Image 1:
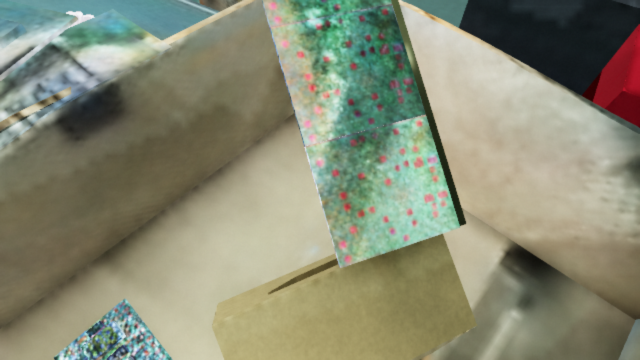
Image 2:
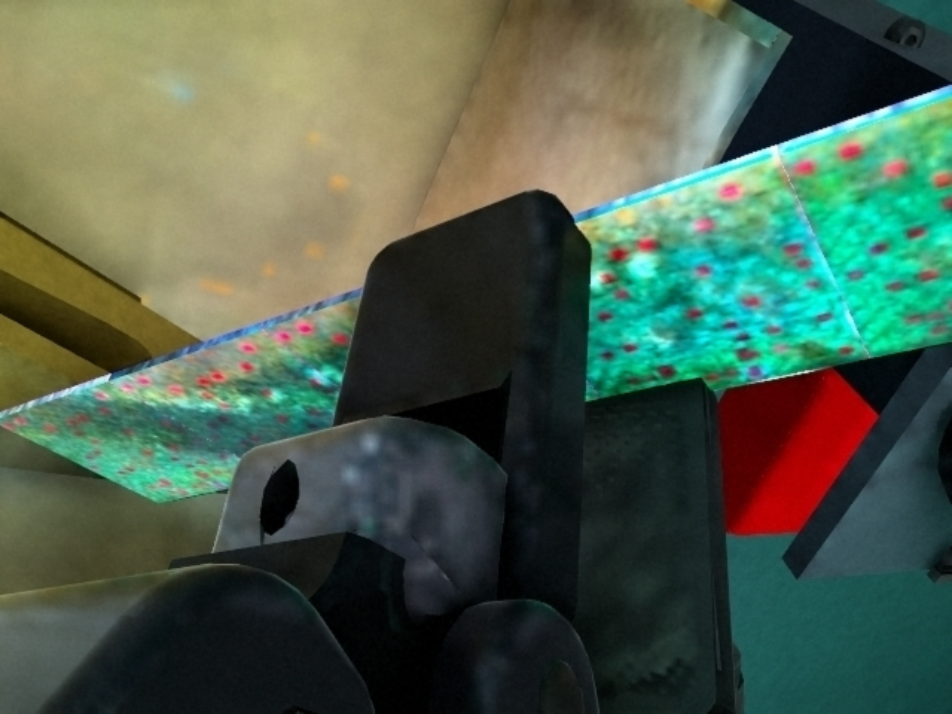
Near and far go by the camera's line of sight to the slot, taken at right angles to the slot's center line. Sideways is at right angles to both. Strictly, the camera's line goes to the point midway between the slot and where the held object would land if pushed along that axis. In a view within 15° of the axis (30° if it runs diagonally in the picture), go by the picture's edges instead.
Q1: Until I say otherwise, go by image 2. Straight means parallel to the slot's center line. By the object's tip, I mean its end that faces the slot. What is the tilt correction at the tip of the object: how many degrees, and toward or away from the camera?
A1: 4° away from the camera
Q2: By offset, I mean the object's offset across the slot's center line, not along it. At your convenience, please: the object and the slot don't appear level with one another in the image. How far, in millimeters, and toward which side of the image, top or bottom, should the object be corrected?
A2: Toward the top, 24 mm
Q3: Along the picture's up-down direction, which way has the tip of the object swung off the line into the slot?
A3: Upward
